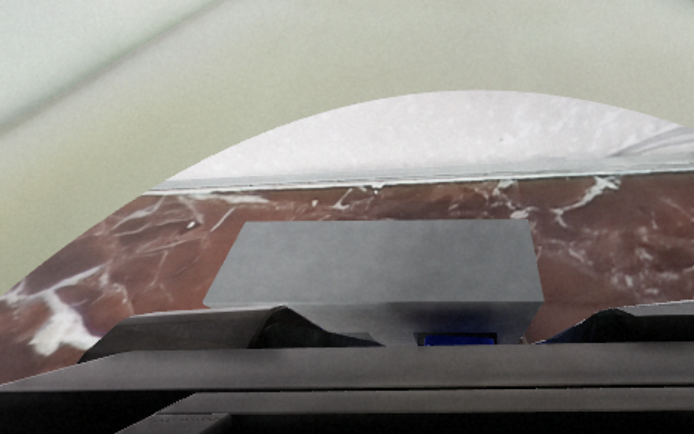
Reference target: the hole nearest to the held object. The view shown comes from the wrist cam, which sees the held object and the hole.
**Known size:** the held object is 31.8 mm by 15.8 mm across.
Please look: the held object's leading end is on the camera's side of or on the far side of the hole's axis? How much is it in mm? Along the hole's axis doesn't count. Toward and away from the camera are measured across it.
1.6 mm to the camera's side
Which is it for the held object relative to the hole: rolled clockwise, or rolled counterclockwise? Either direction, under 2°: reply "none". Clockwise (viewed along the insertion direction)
Clockwise
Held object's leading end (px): (458, 339)
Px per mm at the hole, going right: 2.5
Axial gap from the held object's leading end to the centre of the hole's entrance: 0.6 mm
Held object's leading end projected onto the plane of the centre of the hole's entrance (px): (458, 338)
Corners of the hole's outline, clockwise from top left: (412, 332), (503, 332), (498, 345), (417, 345)
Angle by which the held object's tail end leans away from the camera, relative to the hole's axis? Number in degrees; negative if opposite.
0
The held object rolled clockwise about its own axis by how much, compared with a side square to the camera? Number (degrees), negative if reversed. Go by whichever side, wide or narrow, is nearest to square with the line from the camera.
10
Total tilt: 0°
